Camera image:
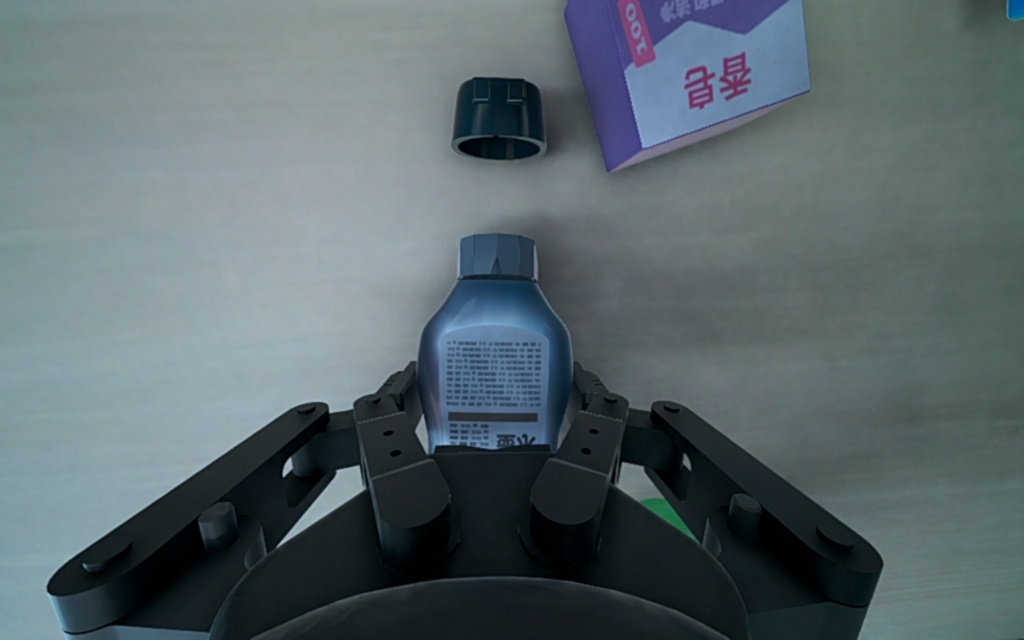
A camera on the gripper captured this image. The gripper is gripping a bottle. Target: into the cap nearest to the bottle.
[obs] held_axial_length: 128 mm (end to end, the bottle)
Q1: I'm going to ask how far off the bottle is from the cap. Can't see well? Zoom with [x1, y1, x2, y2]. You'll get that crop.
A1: [330, 0, 850, 520]
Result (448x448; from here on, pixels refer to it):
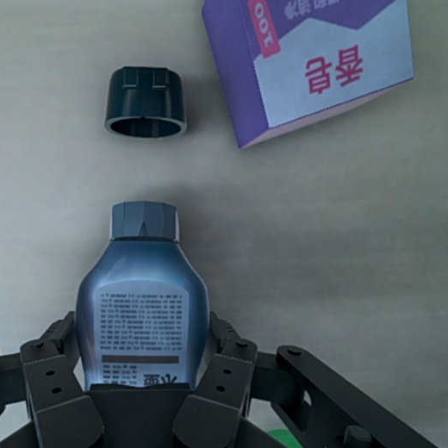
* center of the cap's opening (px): (145, 128)
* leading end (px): (144, 210)
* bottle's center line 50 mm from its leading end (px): (142, 308)
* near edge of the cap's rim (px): (146, 117)
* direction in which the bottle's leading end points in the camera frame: [0.02, -1.00, 0.02]
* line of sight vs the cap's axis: 76°
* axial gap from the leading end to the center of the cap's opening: 38.7 mm
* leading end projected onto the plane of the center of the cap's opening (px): (145, 127)
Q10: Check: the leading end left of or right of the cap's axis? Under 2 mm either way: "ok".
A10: ok
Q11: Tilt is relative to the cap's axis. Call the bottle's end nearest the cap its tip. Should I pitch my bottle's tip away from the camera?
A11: No.
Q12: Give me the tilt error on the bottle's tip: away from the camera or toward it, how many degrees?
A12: Away from the camera, 15°
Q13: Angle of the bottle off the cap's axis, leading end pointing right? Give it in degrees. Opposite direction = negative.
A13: 1
